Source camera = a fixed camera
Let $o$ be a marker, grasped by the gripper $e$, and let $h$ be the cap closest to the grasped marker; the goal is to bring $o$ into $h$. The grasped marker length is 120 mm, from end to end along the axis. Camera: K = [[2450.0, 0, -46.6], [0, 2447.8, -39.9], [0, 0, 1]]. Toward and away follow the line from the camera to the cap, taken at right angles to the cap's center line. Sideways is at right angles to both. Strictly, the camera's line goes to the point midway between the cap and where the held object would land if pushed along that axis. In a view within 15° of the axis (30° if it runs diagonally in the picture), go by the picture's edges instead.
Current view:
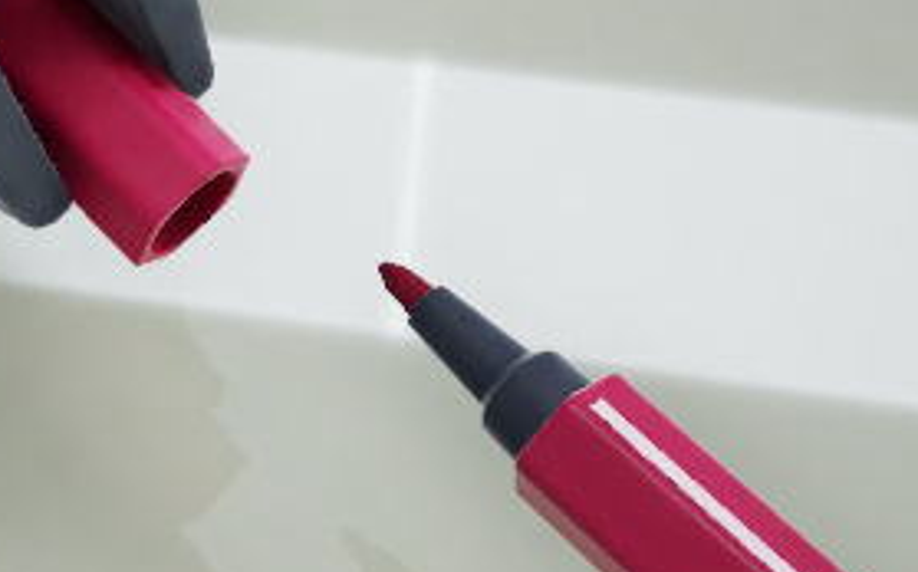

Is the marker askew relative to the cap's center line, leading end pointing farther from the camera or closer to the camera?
Farther

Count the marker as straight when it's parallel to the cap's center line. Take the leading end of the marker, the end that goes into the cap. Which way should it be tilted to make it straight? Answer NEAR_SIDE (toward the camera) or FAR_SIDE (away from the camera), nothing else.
NEAR_SIDE

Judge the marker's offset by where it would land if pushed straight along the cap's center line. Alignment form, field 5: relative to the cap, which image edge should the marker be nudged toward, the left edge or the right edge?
Left edge

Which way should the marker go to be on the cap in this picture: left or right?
left

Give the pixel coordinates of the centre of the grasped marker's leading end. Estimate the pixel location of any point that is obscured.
(379,263)

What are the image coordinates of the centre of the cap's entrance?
(194,212)

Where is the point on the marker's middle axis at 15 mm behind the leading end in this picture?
(536,405)

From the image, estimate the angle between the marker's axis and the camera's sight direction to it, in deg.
70

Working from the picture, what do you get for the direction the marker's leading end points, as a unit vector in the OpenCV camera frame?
[-0.62, -0.58, 0.53]

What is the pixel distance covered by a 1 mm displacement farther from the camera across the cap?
3.4

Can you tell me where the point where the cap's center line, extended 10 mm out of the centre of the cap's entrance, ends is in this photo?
(291,311)

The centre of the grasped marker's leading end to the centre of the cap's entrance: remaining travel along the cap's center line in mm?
11.6 mm

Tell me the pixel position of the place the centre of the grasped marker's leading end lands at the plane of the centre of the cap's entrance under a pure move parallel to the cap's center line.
(266,150)

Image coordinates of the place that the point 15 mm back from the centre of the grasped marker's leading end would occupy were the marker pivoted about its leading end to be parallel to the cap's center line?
(535,416)
